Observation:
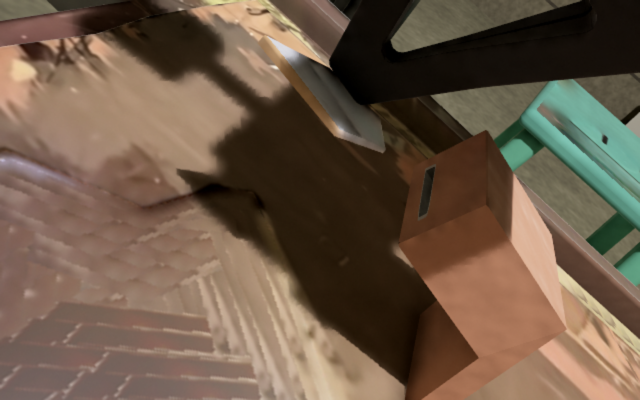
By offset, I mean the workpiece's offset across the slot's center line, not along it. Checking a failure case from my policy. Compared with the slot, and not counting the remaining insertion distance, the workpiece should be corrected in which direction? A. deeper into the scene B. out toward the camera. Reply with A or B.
A
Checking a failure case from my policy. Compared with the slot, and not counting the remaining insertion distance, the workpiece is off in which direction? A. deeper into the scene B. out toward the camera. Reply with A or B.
B
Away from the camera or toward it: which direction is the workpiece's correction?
Away from the camera.
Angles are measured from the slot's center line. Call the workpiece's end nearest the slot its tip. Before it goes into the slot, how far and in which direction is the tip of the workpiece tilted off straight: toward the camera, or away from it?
4° away from the camera
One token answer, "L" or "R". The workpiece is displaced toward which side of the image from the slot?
L
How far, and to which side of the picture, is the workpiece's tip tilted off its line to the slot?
14° to the right
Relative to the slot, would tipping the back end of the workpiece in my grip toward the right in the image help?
Yes
